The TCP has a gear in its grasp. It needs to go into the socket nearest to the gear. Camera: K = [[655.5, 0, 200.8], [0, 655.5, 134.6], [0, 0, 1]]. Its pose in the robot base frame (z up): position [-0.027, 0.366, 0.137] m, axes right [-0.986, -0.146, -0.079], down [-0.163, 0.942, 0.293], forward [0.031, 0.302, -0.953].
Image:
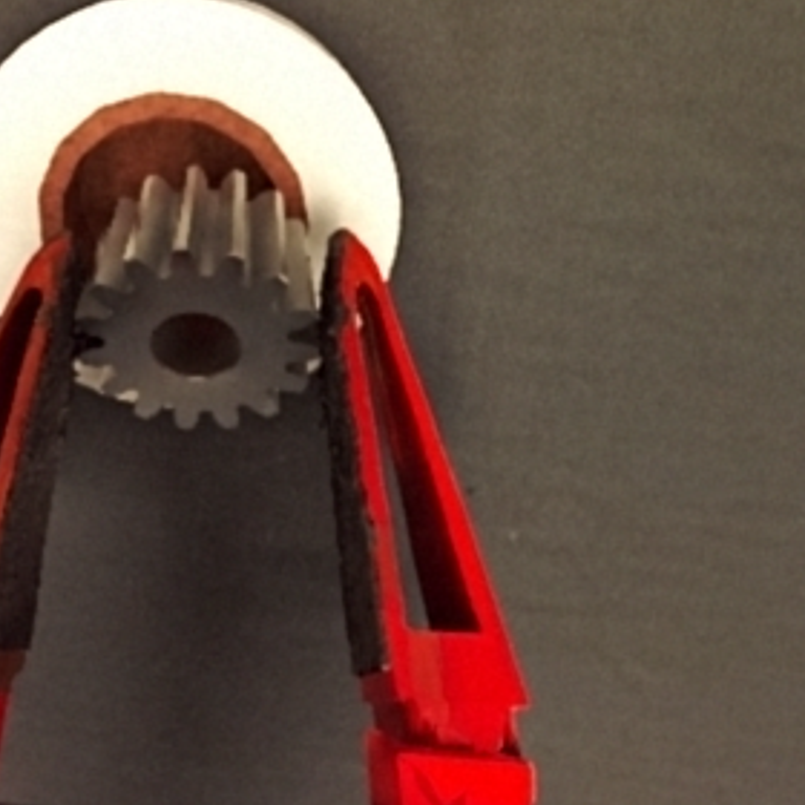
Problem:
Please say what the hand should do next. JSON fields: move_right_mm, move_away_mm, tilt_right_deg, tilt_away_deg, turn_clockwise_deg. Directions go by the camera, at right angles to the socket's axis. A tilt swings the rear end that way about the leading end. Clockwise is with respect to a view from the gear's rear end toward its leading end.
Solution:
{"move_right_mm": -8.4, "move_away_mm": -0.6, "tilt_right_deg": -3, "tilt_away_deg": -11, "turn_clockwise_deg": 0}
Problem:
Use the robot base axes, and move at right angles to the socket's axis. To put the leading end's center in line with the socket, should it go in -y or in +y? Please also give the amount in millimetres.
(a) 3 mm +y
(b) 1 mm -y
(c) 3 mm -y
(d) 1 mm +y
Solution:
b
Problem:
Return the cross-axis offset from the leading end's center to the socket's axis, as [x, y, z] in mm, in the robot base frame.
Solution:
[8.3, -1.1, 0.0]
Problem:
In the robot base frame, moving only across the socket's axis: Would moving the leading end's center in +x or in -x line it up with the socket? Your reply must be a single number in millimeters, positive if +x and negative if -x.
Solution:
8
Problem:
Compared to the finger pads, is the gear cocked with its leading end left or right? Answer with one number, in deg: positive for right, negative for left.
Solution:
0.0
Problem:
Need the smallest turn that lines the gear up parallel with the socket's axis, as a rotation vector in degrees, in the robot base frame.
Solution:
[11, 2, 0]
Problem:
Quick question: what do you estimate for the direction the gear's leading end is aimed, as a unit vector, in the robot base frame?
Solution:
[0.04, -0.19, -0.98]
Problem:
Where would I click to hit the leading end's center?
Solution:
(204, 254)
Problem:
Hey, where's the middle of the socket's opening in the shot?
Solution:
(170, 223)
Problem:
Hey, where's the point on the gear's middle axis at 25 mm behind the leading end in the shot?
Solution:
(195, 346)
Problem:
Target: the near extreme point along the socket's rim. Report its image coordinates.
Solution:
(193, 119)
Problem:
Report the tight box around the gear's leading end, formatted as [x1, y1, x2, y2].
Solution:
[102, 165, 309, 330]
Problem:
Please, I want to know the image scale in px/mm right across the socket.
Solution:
4.6
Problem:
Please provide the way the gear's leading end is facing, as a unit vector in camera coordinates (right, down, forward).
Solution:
[0.07, -0.47, 0.88]
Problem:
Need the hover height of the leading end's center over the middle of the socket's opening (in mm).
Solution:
9 mm
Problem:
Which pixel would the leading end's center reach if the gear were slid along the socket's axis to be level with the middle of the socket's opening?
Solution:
(207, 234)
